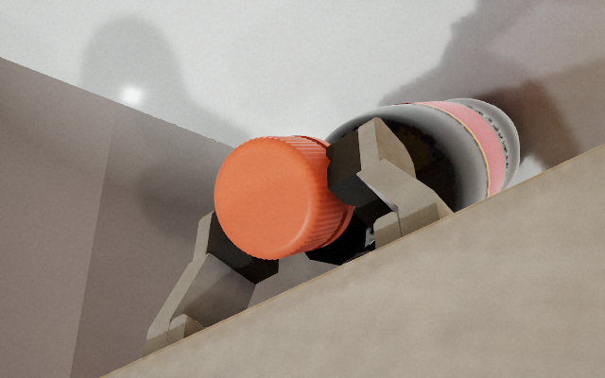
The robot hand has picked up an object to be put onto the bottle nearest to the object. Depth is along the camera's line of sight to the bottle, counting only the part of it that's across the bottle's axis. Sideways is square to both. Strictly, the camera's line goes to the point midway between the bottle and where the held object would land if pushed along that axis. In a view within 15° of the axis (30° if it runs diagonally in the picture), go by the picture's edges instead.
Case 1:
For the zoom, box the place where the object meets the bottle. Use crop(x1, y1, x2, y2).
crop(190, 40, 480, 330)
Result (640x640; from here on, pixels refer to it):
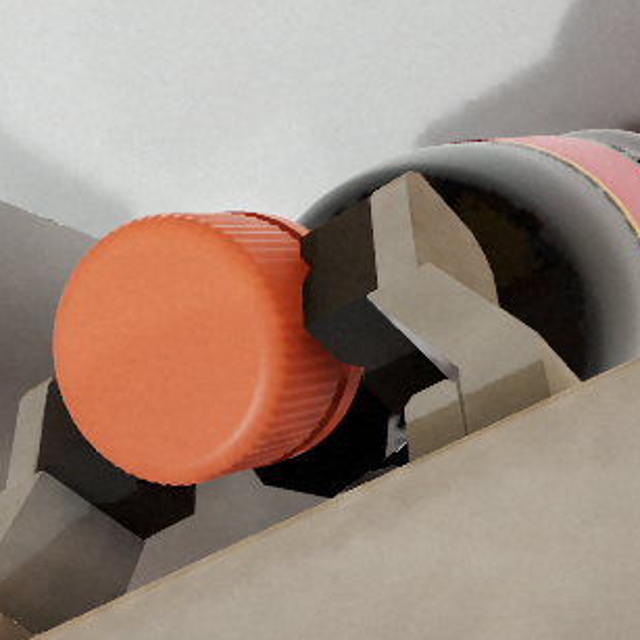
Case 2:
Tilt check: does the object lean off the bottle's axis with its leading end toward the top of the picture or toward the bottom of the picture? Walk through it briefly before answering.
Leading end at (249, 338)
20 mm back along its center line: (164, 350)
If it were straight, that would be at (170, 368)
The difference has a component of 19.2 px toward the top of the picture
At about 9.32 px/mm, that's 19.2 / 9.32 = 2.1 mm
Its back end leans asin(2.1 / 20) = 6° that way, so its leading end points toward the bottom of the picture
Final answer: Down
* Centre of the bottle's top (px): (304, 405)
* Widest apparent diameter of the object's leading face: 252 px
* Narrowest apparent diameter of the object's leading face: 223 px
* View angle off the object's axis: 28°
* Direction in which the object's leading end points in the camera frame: [0.46, -0.06, 0.89]
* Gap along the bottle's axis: 11.5 mm
